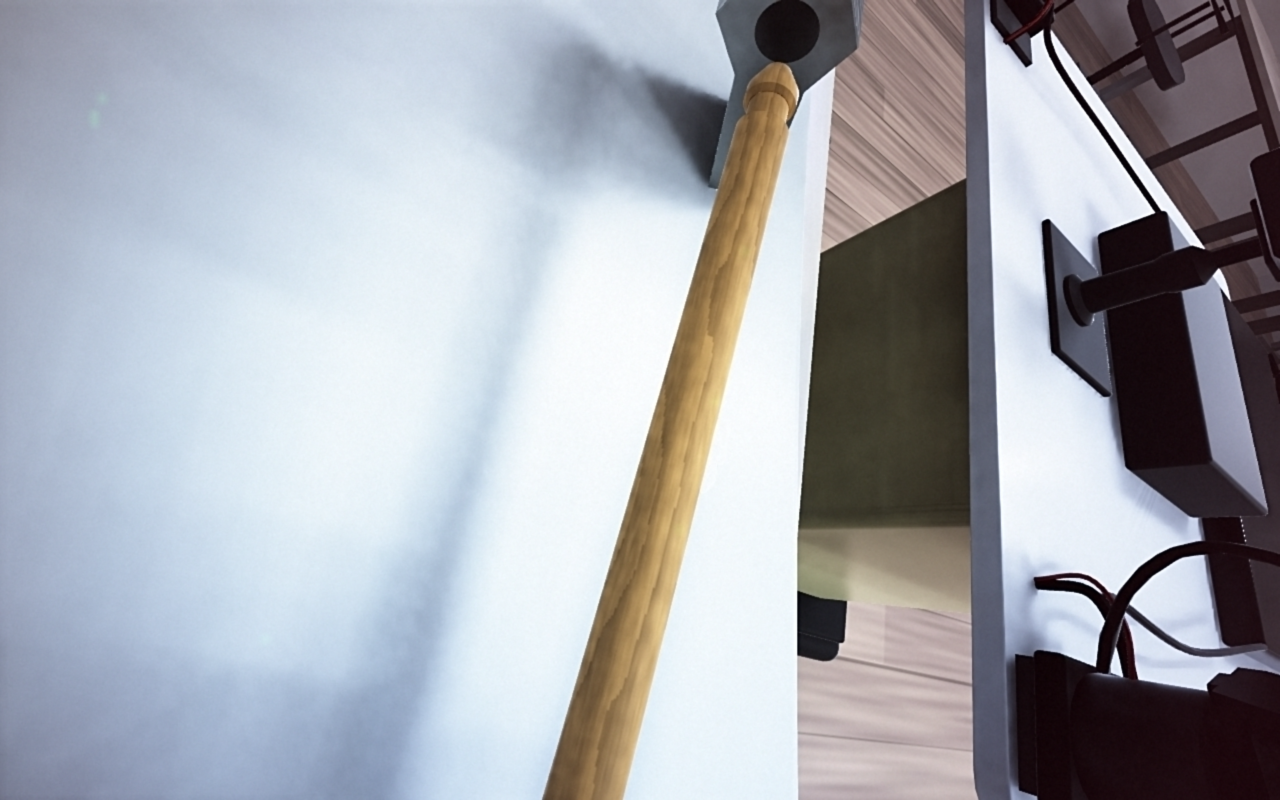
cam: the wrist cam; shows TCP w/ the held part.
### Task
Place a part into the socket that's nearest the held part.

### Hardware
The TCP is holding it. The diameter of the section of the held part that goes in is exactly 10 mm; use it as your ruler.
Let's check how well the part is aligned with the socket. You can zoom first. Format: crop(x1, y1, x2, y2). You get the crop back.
crop(660, 0, 910, 250)
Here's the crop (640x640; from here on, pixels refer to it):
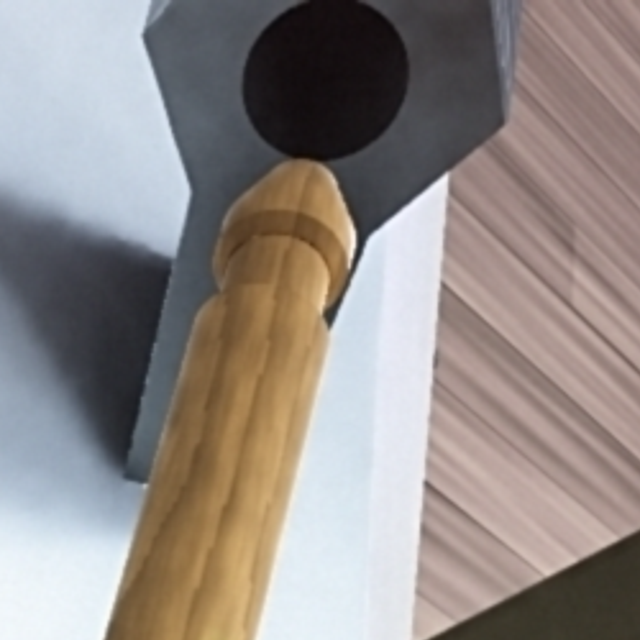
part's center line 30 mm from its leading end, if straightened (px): [242, 490]

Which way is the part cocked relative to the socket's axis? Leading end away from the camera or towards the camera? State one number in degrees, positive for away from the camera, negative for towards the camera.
-4.5

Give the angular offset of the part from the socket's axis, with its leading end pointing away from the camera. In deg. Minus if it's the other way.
-4.5
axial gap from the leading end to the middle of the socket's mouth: 11 mm
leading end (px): [300, 191]
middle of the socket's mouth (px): [324, 83]
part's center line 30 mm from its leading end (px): [214, 510]
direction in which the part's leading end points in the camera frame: [0.27, -0.91, 0.30]

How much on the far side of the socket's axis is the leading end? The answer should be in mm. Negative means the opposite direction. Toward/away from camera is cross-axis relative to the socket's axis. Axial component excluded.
+1

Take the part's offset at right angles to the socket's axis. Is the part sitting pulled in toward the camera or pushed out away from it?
Pushed out away from the camera, 1 mm.
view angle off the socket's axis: 32.8°

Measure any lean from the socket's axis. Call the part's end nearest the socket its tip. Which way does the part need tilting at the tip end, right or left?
Left

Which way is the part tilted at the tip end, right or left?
Right

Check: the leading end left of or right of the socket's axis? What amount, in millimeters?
0 mm
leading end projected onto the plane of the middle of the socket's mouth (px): [318, 97]
